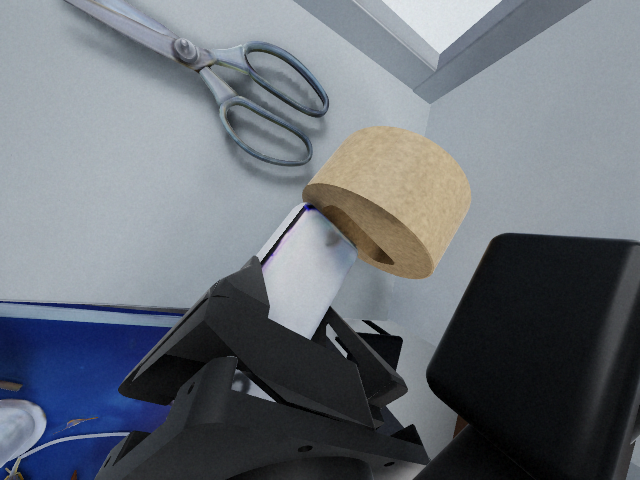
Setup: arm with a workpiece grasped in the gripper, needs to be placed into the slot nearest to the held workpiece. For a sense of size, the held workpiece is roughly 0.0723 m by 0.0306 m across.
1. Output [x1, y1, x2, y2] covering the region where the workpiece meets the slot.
[230, 150, 440, 360]
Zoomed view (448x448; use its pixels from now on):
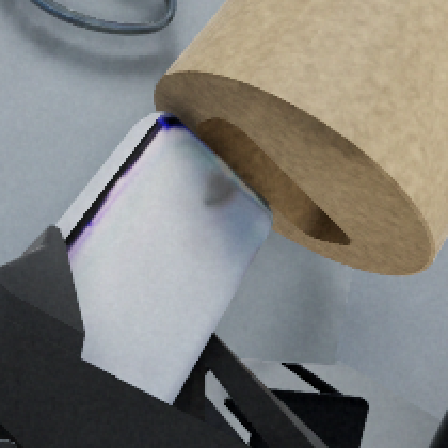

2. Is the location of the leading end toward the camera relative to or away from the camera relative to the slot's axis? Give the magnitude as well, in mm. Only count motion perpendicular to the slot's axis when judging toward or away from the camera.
Unclear from this view: somewhere between 14 mm away and 24 mm away. I'd look again from closer, or from another side.

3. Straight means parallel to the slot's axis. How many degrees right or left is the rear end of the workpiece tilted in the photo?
3.7° right.

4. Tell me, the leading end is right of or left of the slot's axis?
left

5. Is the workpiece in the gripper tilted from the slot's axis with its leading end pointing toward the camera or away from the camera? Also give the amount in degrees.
8.3 degrees away

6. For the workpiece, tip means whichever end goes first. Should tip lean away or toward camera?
toward
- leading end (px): (214, 164)
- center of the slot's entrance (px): (273, 186)
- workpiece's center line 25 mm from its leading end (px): (183, 210)
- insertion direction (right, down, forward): [0.59, -0.78, 0.21]
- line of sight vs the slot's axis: 70.6 degrees
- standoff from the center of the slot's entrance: 2 mm
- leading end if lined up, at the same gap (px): (270, 190)
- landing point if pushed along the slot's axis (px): (216, 160)
